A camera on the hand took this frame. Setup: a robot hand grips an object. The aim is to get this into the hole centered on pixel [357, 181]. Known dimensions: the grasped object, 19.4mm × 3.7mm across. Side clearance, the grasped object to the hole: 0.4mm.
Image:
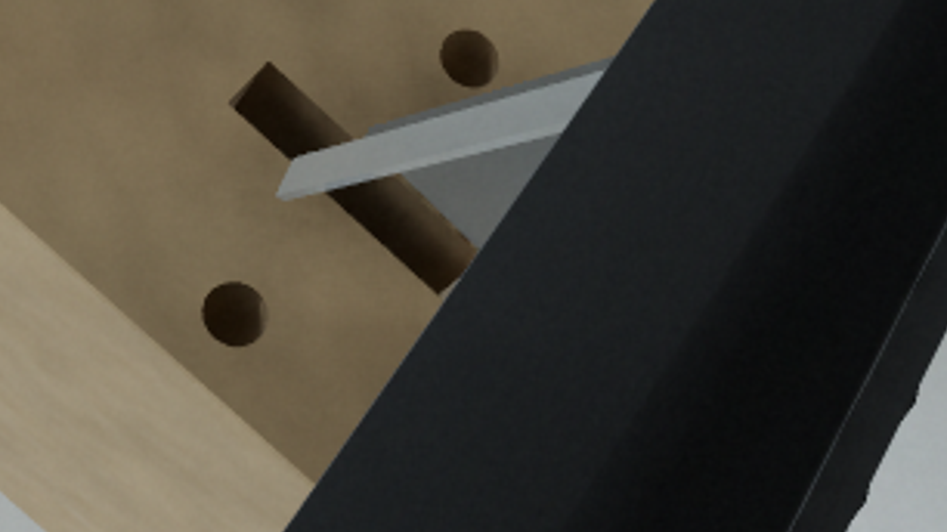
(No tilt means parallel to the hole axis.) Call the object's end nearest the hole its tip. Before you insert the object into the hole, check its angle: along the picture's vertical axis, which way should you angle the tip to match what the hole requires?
Down
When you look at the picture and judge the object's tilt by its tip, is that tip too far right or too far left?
The tip is too far left.
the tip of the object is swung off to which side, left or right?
left
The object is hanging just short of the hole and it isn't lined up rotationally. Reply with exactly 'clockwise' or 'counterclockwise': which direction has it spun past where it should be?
counterclockwise
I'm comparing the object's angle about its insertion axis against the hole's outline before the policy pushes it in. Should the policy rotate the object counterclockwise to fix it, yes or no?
No.
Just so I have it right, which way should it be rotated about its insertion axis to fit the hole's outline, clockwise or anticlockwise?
Clockwise
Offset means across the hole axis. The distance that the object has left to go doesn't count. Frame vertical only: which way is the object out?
Toward the bottom
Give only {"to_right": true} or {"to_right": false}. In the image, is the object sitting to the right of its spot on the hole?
{"to_right": true}
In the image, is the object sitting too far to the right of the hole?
Yes
